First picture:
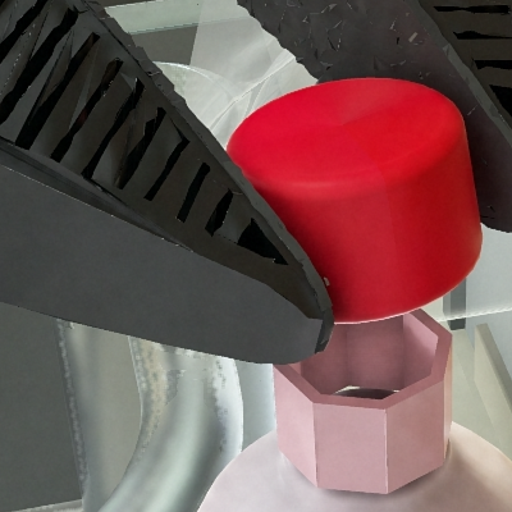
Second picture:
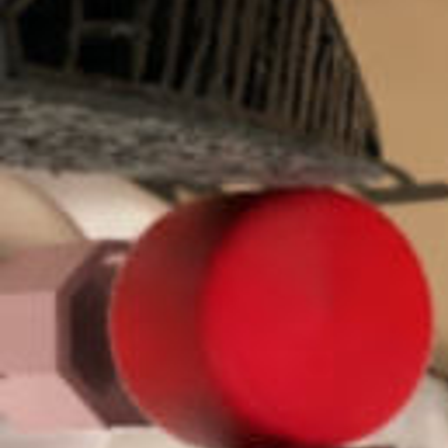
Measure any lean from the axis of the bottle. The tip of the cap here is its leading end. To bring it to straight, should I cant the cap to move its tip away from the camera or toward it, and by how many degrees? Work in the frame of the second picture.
Tip toward the camera, 10°
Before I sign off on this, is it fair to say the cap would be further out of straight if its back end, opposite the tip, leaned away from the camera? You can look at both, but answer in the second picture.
No
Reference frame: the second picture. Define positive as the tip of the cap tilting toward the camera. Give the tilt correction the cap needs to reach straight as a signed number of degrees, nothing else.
10
